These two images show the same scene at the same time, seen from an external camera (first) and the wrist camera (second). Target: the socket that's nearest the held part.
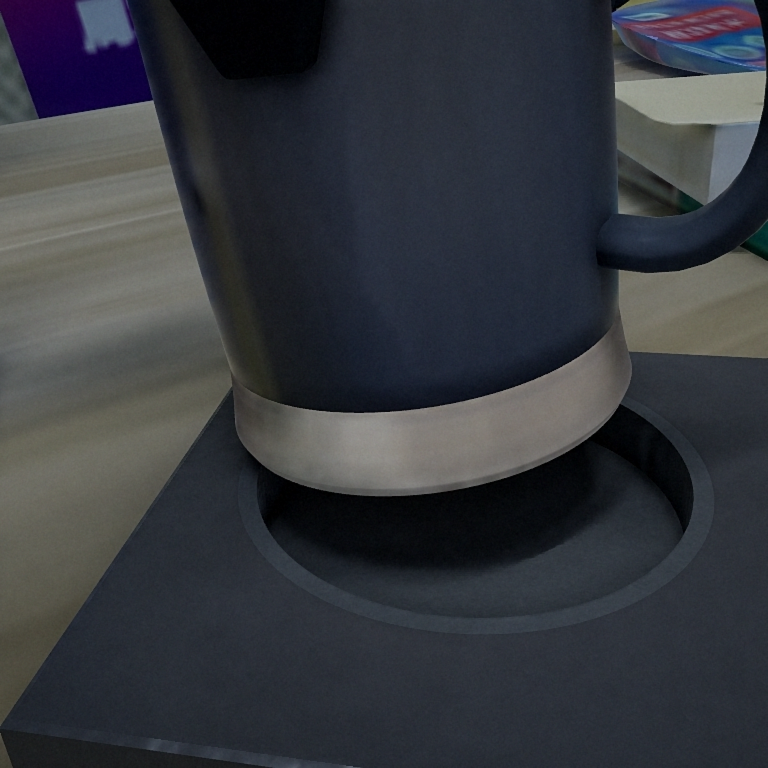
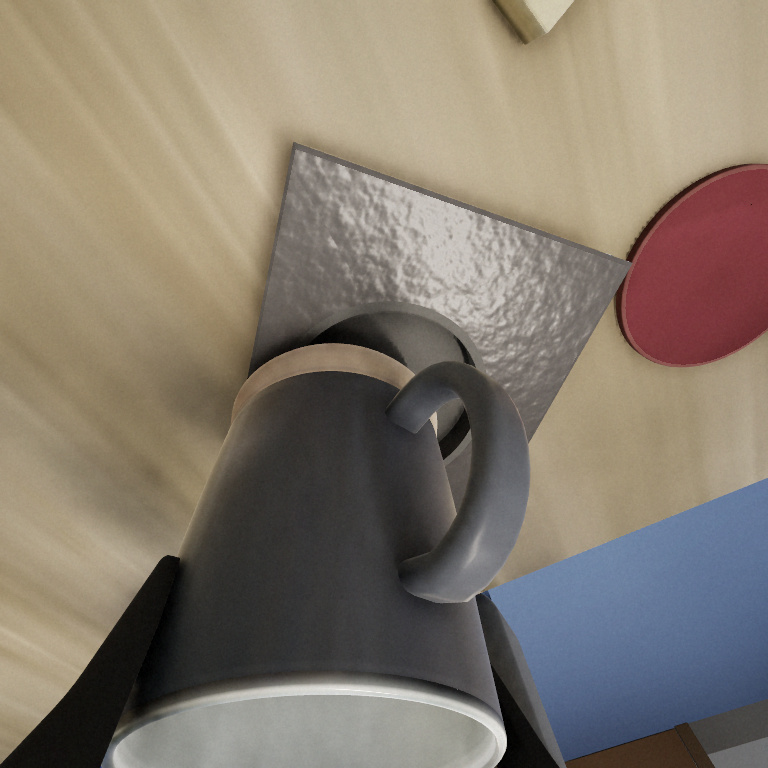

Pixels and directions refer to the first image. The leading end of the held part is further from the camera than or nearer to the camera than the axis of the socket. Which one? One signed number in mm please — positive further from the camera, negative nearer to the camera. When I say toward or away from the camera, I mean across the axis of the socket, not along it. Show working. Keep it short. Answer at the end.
The first image: leading end at [430, 393], socket at [470, 469]
The second image: leading end at [336, 427], socket at [383, 407]
Let g be the gap along the axis, d the offset away from the first image's camera, and s the offset to the right in the first image
s ≈ -8.0 mm
In the first image it looks 16.0 mm out along the axis: 0.82 g + 0.57 d + 0.02 s = 16.0
In the second image it looks -20.3 mm across the axis (right is positive): -0.94 d + 0.33 s = -20.3
Solving: g = 6.6 mm, d = 18.8 mm
Answer: 18.8
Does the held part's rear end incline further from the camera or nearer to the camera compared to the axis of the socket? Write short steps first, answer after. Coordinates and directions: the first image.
If it were straight, the held part would be seen about 60° from end-on
It's seen about 63° from end-on
Its rear end leans 63 - 60 = 3° further from the camera, so its leading end points nearer to the camera
Answer: further
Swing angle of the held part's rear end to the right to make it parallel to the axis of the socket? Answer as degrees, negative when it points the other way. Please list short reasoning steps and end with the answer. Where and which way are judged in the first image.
Leading end at [430, 393]
50 mm back along its center line: [391, 161]
If it were straight, that would be at [426, 160]
The difference has a component of 34.8 px to the left
At about 5.34 px/mm, that's 34.8 / 5.34 = 6.5 mm
Its rear end leans asin(6.5 / 50) = 7° that way, so its leading end points to the right
Answer: 7
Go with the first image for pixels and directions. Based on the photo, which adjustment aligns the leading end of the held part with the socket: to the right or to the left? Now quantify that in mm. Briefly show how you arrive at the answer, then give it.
Leading end at [430, 393], socket at [470, 469]
Gap along the axis ≈ 6.6 mm
Pushed straight in, it lands at [431, 419]
Its miss has a component of 38.7 px to the left
Scale that way ≈ 4.84 px/mm
Offset = 38.7 / 4.84 = 8.0 mm
Answer: right, 8.0 mm
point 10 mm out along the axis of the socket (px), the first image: [470, 426]
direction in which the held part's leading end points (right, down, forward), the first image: [0.17, 0.88, 0.44]
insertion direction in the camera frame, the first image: [0.04, 0.87, 0.49]
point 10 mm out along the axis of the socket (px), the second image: [385, 420]
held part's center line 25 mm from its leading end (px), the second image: [333, 474]
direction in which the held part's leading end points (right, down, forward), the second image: [-0.04, -0.59, 0.81]
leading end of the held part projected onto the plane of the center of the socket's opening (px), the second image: [336, 418]
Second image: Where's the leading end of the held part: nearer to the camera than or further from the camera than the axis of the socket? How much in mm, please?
further, 3.4 mm
